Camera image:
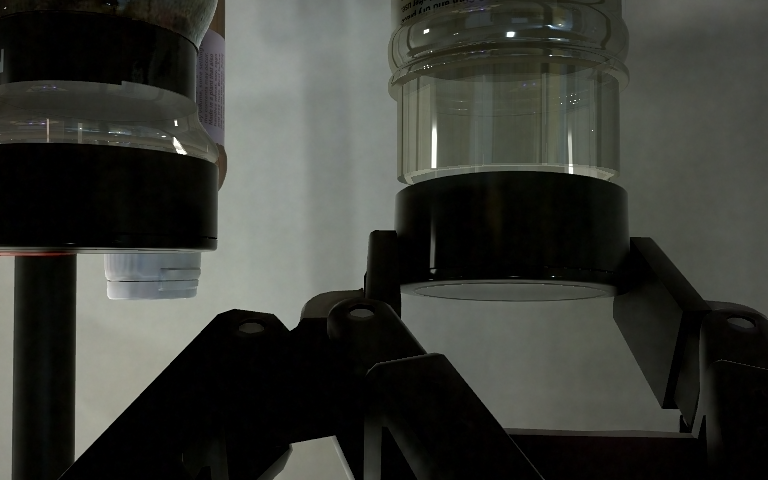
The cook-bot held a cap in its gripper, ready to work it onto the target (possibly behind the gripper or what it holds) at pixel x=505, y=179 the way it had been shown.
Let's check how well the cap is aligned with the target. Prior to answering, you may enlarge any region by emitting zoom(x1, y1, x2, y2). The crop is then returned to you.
zoom(230, 30, 680, 480)
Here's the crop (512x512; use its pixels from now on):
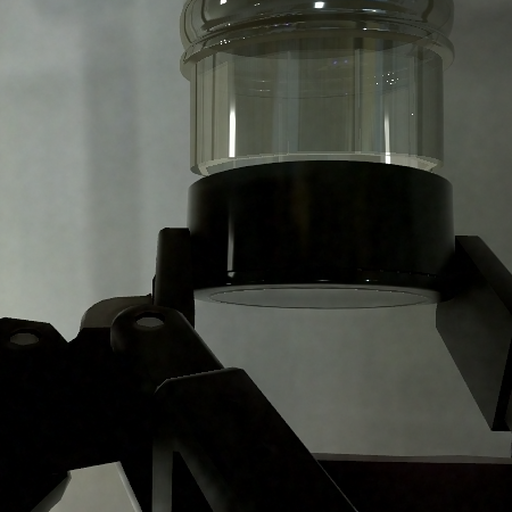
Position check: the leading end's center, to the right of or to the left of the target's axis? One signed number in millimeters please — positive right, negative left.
0.5
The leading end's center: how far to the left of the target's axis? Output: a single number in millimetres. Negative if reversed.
-0.5
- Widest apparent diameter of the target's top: 240 px
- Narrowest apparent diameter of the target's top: 29 px
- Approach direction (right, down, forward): [0.00, -1.00, 0.04]
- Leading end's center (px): (316, 193)
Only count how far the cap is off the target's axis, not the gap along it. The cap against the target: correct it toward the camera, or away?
toward the camera
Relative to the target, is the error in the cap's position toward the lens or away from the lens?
Away from the lens
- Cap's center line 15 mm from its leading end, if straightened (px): (316, 265)
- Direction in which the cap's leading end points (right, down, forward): [0.03, -0.99, 0.17]
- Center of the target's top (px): (313, 169)
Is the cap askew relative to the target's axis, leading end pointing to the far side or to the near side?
Far side
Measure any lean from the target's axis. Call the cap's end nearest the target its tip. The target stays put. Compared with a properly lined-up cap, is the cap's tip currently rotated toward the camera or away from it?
The tip is rotated 7° away from the camera.
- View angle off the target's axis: 83 degrees
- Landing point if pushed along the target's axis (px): (316, 172)
